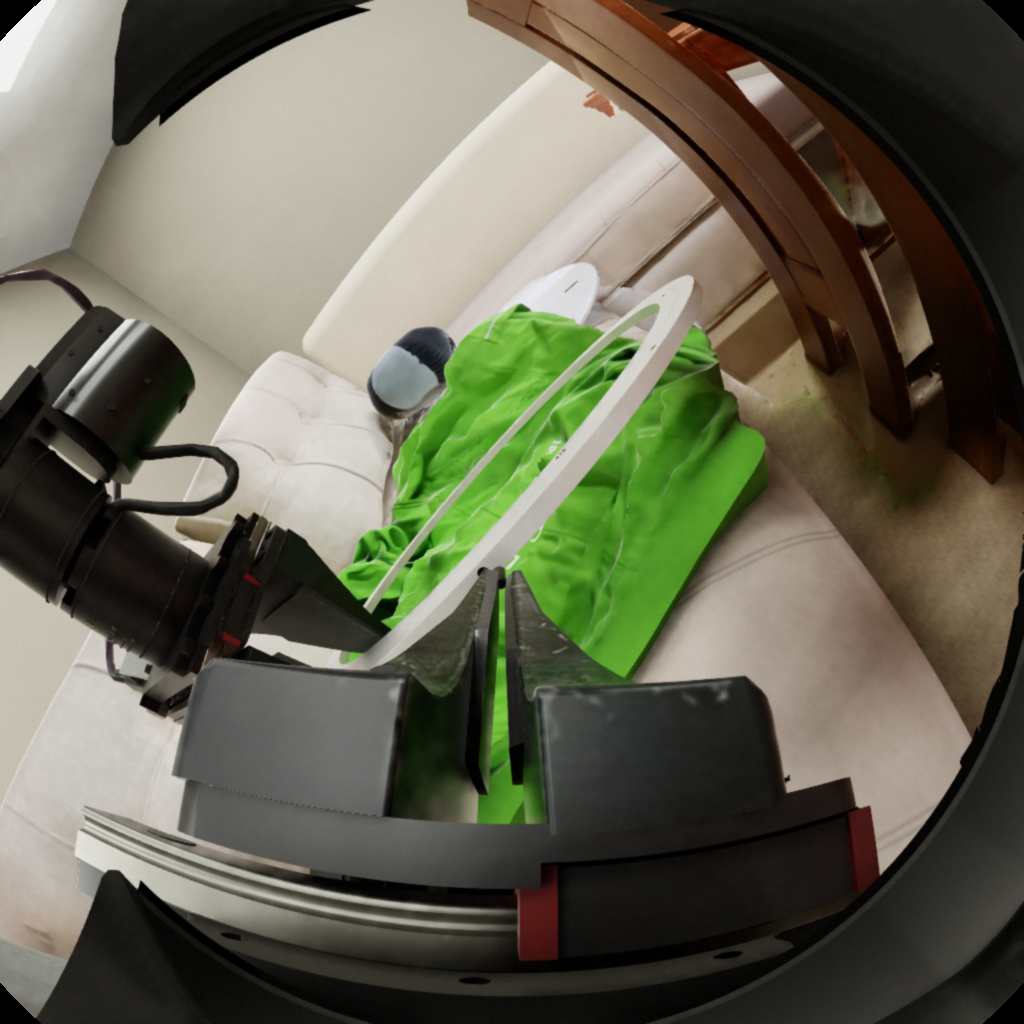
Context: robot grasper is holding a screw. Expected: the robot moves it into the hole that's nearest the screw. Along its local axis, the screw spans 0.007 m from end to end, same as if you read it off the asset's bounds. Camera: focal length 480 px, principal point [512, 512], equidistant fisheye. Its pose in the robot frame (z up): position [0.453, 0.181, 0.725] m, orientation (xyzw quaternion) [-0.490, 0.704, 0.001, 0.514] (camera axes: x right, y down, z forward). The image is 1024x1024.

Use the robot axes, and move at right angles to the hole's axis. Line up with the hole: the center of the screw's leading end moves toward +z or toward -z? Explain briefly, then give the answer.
Move to the right ≈ -5.1 mm, along [0.01, -0.65, -0.76]
Move further from the camera ≈ 2.9 mm, along [-0.50, 0.66, -0.56]
z: -5.1 × -0.76 + 2.9 × -0.56 = 2.3 mm
So: +z

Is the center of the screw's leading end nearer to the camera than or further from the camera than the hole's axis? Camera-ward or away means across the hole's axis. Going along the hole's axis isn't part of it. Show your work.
Leading end at [499, 571], hole at [483, 573]
Gap along the axis ≈ 5.5 mm
Pushed straight in, it lands at [499, 565]
Its miss has a component of 7.9 px nearer to the camera
Scale that way ≈ 2.73 px/mm
Offset = 7.9 / 2.73 = 2.9 mm
So: Nearer

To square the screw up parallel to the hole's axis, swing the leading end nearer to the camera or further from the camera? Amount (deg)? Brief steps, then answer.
If it were straight, the screw would be seen about 21° from end-on
It's seen about 37° from end-on
Its back end leans 37 - 21 = 16° further from the camera, so its leading end points nearer to the camera
So: Further, 16 degrees

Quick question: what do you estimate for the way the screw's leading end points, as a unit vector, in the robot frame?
[0.97, 0.22, -0.12]

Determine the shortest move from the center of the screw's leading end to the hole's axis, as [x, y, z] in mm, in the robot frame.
[-1.5, 5.2, 2.3]

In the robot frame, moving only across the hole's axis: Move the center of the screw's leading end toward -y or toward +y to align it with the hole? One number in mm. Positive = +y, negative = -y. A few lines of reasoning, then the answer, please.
Move to the right ≈ -5.1 mm, along [0.01, -0.65, -0.76]
Move further from the camera ≈ 2.9 mm, along [-0.50, 0.66, -0.56]
y: -5.1 × -0.65 + 2.9 × 0.66 = 5.2 mm
So: 5.2

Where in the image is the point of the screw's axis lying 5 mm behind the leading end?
[499, 580]

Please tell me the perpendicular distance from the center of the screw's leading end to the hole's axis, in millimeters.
5.9 mm
